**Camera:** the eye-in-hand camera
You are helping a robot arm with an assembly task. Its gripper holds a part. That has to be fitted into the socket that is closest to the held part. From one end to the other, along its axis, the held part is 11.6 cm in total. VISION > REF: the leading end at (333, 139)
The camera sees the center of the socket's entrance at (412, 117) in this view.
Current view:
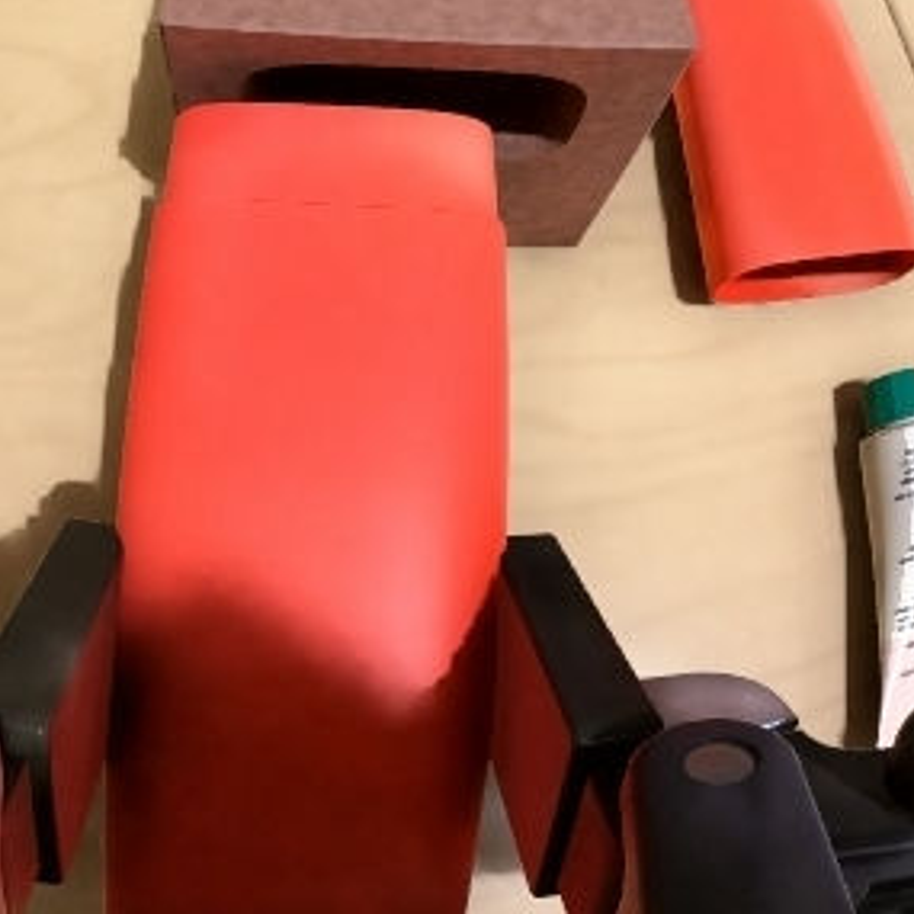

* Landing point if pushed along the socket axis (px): (335, 113)
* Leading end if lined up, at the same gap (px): (412, 142)
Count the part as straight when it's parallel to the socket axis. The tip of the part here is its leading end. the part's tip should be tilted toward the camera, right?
no
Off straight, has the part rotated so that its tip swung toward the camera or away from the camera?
Toward the camera
